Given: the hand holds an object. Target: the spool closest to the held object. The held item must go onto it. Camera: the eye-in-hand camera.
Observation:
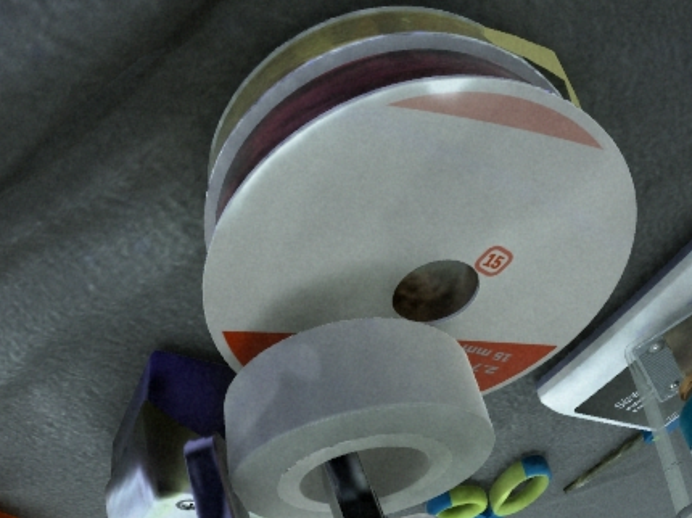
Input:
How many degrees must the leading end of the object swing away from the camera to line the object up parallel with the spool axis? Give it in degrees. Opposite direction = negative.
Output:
+2

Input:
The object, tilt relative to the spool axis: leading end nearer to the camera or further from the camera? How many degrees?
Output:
nearer, 2 degrees

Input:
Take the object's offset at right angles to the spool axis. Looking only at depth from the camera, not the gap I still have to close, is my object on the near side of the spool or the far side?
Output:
It's on the far side.

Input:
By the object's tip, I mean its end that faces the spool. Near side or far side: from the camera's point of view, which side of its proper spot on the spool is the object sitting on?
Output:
Far side

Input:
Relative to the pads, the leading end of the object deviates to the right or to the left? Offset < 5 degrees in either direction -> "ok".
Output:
right

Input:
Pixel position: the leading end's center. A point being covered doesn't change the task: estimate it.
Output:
[349, 399]

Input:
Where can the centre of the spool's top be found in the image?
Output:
[437, 295]

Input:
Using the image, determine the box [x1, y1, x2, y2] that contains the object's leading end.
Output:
[224, 316, 468, 455]

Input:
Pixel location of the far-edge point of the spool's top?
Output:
[454, 406]

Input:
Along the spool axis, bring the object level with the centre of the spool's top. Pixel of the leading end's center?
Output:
[339, 354]
